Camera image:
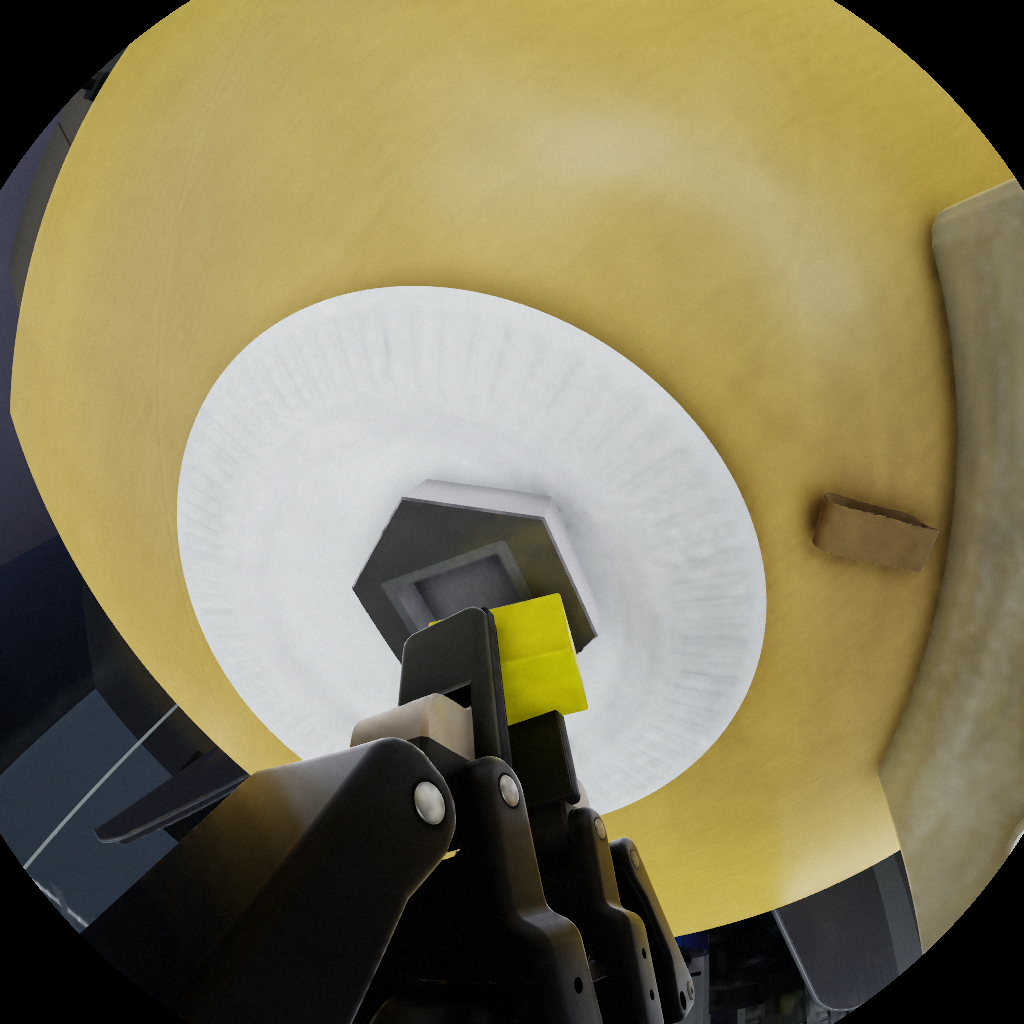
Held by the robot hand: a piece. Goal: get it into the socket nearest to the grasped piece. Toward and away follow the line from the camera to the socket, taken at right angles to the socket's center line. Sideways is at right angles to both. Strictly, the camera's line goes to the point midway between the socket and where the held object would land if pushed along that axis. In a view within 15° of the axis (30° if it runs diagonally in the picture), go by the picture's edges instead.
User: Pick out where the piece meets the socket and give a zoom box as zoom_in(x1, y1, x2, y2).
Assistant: zoom_in(280, 340, 750, 810)
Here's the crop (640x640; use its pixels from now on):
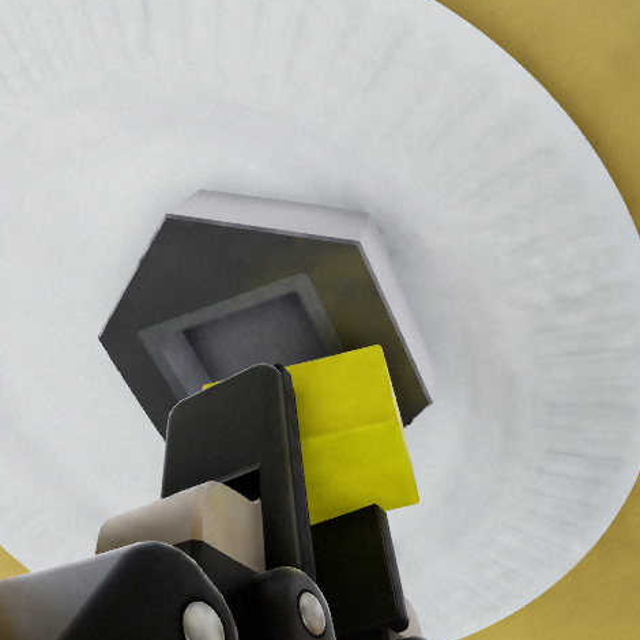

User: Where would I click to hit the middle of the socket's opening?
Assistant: (252, 374)

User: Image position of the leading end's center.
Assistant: (309, 411)

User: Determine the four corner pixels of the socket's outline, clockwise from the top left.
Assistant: (153, 338), (295, 289), (357, 407), (218, 440)

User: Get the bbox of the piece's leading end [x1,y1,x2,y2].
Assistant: [201, 341, 404, 465]

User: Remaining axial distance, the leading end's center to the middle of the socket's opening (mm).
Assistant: 10.7 mm

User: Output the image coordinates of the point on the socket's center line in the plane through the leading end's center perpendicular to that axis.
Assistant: (236, 404)

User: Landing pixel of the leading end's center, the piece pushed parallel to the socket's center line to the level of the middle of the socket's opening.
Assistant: (320, 379)

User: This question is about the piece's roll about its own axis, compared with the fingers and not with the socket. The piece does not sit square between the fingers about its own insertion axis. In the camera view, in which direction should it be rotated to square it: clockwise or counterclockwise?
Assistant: Counterclockwise

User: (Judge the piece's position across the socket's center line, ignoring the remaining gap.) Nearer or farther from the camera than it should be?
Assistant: nearer

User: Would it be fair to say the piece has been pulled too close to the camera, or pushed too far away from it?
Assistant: pulled

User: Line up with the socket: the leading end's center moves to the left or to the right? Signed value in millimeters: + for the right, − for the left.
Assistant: -13.0

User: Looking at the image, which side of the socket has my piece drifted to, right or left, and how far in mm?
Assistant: Right, 13.0 mm

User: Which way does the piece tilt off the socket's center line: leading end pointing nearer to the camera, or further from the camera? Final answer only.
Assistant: nearer

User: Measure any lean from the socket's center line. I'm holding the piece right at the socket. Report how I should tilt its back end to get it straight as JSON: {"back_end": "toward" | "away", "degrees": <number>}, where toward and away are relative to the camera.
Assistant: {"back_end": "toward", "degrees": 6}

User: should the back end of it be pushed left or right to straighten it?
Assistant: left

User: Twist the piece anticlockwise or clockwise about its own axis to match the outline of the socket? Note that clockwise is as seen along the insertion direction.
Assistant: anticlockwise
